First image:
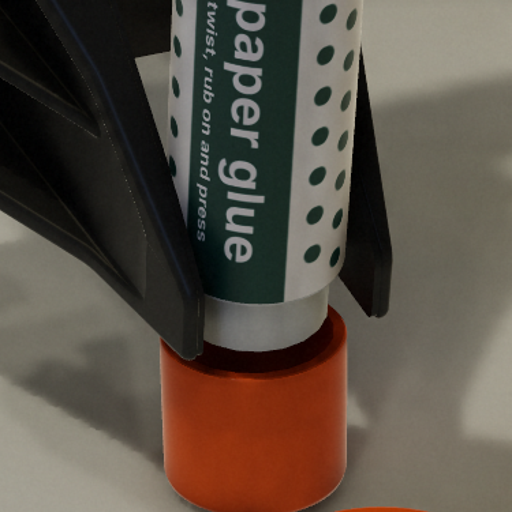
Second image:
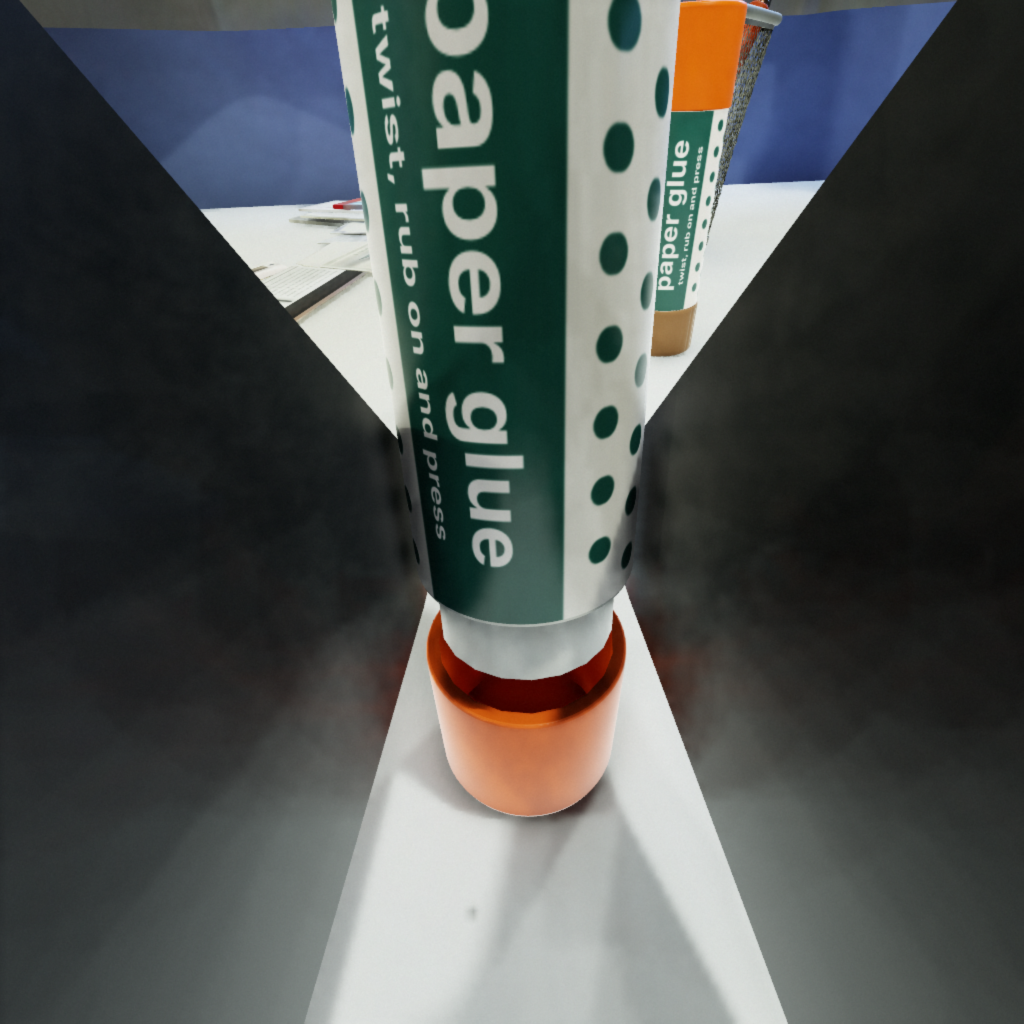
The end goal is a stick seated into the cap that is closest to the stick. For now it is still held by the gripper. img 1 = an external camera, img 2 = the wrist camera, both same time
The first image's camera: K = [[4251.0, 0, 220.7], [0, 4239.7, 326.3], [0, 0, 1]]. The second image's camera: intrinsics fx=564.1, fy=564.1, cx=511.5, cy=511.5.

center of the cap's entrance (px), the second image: (525, 636)
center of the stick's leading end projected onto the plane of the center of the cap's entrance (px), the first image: (251, 330)
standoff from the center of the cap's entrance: 4.6 mm
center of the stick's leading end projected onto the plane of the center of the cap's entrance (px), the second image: (526, 637)
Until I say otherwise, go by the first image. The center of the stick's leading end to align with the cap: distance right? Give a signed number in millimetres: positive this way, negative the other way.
+0.3
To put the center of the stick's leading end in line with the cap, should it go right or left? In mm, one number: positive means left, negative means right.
-0.3
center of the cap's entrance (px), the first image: (253, 330)
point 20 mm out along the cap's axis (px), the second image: (523, 529)
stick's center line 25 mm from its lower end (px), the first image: (258, 171)
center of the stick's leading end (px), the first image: (251, 304)
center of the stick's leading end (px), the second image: (526, 615)
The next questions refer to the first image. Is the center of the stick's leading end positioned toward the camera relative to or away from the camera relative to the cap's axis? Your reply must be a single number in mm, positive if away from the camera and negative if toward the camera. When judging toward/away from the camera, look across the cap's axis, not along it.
+0.2
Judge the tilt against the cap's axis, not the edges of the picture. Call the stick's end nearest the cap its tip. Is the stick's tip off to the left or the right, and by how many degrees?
The left, 3°
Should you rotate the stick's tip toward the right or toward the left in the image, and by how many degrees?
Toward the right, 3°
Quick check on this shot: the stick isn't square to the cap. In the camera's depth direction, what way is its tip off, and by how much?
Away from the camera, 7°
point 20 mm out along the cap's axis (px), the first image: (251, 217)
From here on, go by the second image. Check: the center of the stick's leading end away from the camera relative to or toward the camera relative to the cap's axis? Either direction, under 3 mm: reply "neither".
neither
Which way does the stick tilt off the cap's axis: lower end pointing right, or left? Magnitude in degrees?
right, 1 degree
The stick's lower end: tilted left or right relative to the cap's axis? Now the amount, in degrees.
right, 1 degree
